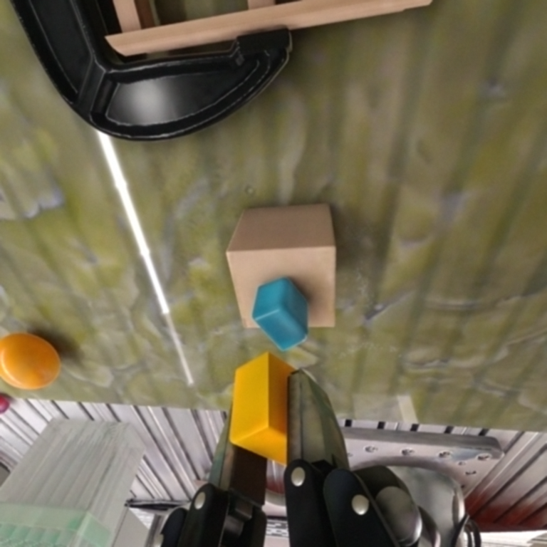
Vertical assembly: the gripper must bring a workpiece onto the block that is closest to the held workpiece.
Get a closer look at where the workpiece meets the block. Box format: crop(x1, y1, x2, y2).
crop(150, 210, 410, 470)
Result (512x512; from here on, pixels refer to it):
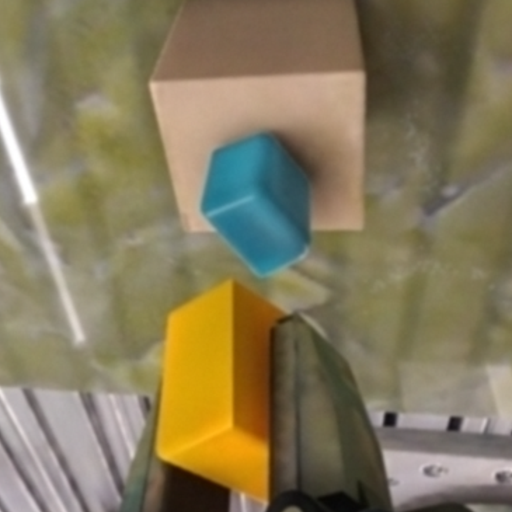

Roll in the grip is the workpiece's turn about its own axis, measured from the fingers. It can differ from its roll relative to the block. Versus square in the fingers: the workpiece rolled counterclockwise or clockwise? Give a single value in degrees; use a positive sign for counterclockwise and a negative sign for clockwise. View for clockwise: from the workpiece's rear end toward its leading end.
6

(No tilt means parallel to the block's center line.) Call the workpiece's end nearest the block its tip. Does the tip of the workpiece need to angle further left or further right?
Further right

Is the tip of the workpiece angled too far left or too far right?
Too far left

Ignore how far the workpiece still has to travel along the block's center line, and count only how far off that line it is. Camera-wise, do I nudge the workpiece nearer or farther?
farther
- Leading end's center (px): (249, 323)
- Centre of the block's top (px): (259, 238)
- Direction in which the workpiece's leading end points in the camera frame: [-0.02, -0.62, 0.78]
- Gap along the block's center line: 27.6 mm
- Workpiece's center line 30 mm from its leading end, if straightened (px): (236, 461)
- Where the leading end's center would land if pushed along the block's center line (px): (257, 234)
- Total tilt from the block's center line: 7 deg
